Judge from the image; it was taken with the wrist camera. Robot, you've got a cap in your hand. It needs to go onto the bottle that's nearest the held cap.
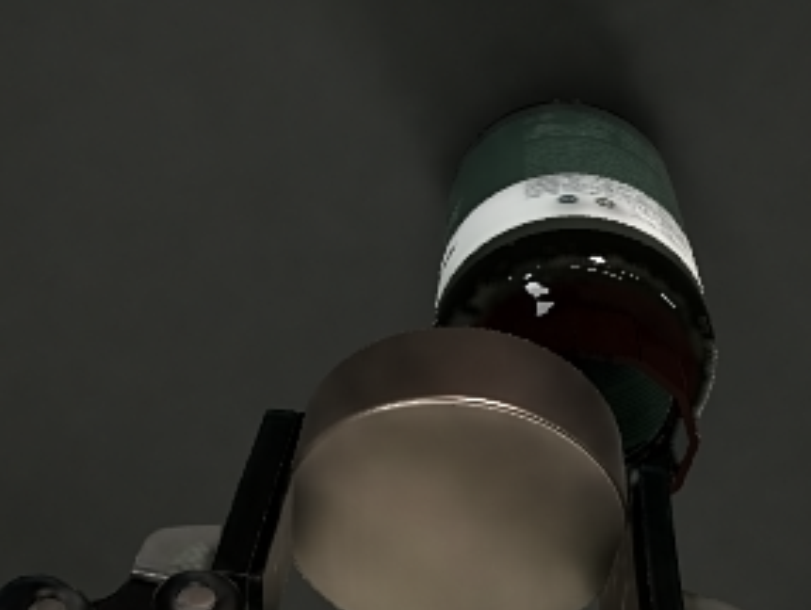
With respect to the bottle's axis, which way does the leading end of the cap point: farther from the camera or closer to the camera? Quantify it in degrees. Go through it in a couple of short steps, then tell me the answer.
Leading end at [459, 460]
10 mm back along its center line: [455, 501]
If it were straight, that would be at [456, 501]
The difference has a component of 0.8 px farther from the camera
At about 4.56 px/mm, that's 0.8 / 4.56 = 0.2 mm
Its back end leans asin(0.2 / 10) = 1° that way, so its leading end points closer to the camera
Answer: 1° closer

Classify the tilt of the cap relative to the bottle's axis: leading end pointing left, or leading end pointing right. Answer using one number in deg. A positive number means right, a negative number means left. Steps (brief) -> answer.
Leading end at [459, 460]
10 mm back along its center line: [455, 501]
If it were straight, that would be at [456, 501]
The difference has a component of 0.5 px left
At about 6.23 px/mm, that's 0.5 / 6.23 = 0.1 mm
Its back end leans asin(0.1 / 10) = 1° that way, so its leading end points right
Answer: 1

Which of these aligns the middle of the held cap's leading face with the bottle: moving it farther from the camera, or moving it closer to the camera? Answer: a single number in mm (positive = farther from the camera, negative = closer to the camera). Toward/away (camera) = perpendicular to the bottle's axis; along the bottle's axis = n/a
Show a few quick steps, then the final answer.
Leading end at [459, 460], bottle at [579, 448]
Gap along the axis ≈ 26.3 mm
Pushed straight on, it lands at [466, 368]
Its miss has a component of 79.4 px closer to the camera
Scale that way ≈ 4.08 px/mm
Offset = 79.4 / 4.08 = 19.5 mm
Answer: 19.5
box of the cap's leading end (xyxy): [299, 325, 622, 569]
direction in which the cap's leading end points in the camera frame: [0.07, -0.64, 0.77]
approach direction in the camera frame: [0.06, -0.63, 0.78]
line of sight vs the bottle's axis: 40°
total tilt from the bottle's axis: 1°
